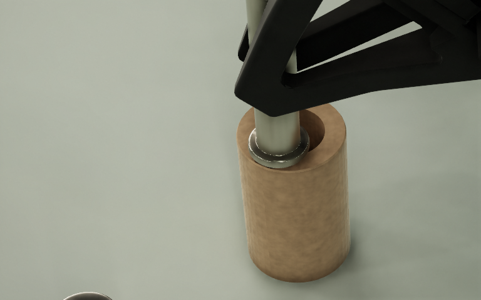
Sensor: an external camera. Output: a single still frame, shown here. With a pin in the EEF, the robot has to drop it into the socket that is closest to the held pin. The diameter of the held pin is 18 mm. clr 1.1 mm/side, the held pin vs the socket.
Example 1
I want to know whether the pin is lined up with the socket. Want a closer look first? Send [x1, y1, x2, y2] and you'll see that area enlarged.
[200, 60, 380, 240]
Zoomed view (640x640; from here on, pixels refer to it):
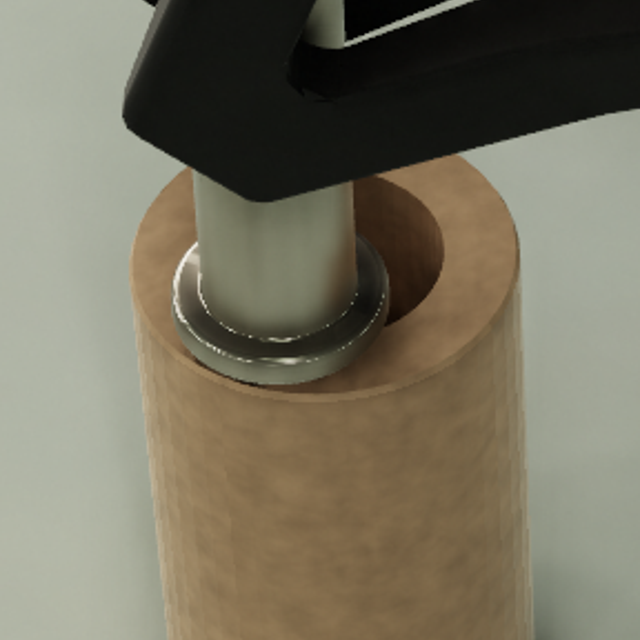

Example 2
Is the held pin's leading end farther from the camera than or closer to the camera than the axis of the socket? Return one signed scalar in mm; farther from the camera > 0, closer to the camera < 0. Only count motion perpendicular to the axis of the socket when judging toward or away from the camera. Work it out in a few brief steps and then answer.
Leading end at [280, 308], socket at [323, 254]
Gap along the axis ≈ 0.3 mm
Pushed straight in, it lands at [281, 311]
Its miss has a component of 53.9 px closer to the camera
Scale that way ≈ 8.6 px/mm
Offset = 53.9 / 8.6 = 6.3 mm
Final answer: -6.3

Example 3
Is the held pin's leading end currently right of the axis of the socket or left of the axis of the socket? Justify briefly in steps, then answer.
Leading end at [280, 308], socket at [323, 254]
Gap along the axis ≈ 0.3 mm
Pushed straight in, it lands at [281, 311]
Its miss has a component of 46.8 px left
Scale that way ≈ 12.06 px/mm
Offset = 46.8 / 12.06 = 3.9 mm
Final answer: left
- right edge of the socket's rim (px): [444, 244]
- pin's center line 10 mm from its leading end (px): [275, 223]
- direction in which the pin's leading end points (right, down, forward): [0.06, 0.69, 0.72]
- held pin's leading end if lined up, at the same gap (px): [323, 251]
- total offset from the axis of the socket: 7.4 mm
